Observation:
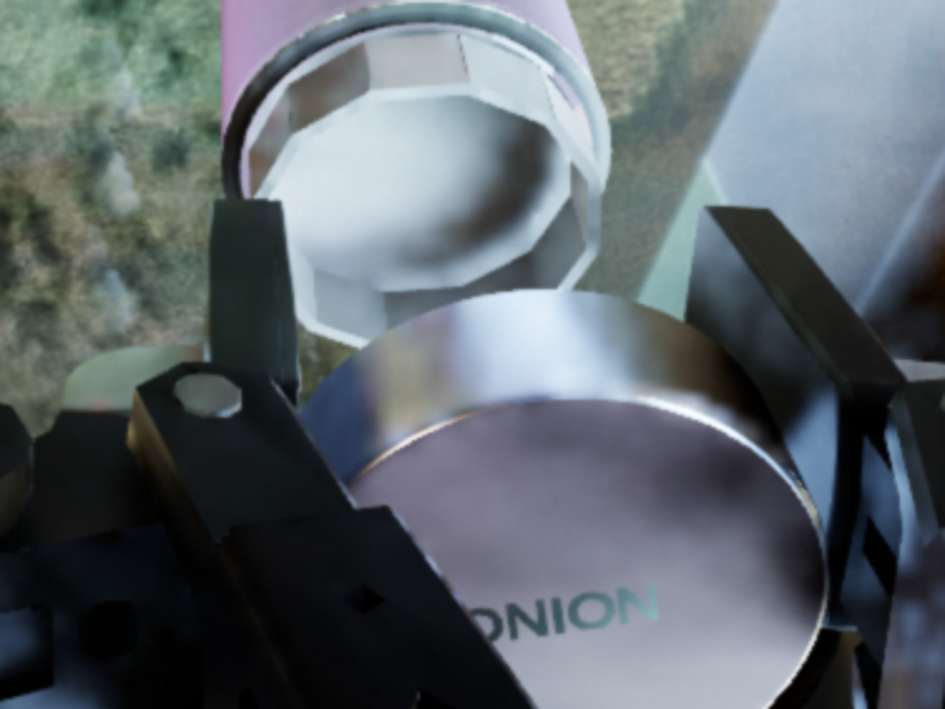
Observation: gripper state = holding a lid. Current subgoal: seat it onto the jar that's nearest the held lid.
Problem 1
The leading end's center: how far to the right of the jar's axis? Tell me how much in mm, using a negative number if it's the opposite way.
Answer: +4.4
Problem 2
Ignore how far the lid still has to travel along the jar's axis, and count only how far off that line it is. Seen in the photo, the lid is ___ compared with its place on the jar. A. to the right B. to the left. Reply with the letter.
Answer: A
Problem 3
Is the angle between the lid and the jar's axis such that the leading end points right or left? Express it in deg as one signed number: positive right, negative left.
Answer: -2
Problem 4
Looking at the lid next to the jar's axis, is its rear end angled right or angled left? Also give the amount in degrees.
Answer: Right, 2°
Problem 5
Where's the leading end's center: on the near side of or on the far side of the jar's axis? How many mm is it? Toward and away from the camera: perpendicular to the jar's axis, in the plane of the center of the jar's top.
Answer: Near side, 0.2 mm
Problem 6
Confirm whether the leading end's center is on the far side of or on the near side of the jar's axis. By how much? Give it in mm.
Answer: Near side, 0.2 mm
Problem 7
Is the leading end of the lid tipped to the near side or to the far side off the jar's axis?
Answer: Far side
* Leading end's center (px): [525, 495]
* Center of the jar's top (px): [425, 227]
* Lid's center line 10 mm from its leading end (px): [548, 586]
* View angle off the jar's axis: 41°
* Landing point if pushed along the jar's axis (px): [467, 219]
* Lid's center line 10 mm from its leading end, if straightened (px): [546, 594]
